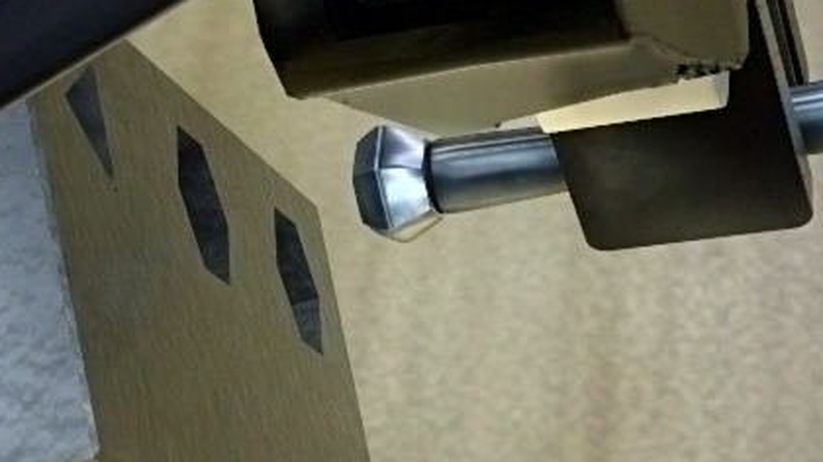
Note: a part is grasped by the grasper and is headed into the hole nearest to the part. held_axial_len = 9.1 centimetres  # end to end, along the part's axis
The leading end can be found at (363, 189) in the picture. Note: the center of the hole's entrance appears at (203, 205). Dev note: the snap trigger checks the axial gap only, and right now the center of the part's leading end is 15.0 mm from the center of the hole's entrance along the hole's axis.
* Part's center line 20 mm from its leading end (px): (558, 158)
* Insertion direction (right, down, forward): [-0.95, 0.26, 0.18]
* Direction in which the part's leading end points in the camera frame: [-0.95, 0.15, 0.27]
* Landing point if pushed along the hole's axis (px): (221, 228)
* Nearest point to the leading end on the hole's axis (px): (347, 166)
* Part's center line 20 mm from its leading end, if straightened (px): (557, 135)
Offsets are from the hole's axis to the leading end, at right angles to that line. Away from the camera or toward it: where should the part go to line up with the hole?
Toward it
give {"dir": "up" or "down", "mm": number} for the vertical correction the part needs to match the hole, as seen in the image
{"dir": "up", "mm": 2.6}
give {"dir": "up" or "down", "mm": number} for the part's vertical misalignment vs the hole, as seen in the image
{"dir": "down", "mm": 2.6}
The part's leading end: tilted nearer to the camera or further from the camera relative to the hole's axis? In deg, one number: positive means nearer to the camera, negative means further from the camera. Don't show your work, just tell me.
-5.4
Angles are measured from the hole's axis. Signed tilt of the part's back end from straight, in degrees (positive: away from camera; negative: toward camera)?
-5.4°
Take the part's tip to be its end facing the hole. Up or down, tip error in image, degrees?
Up 6.3°
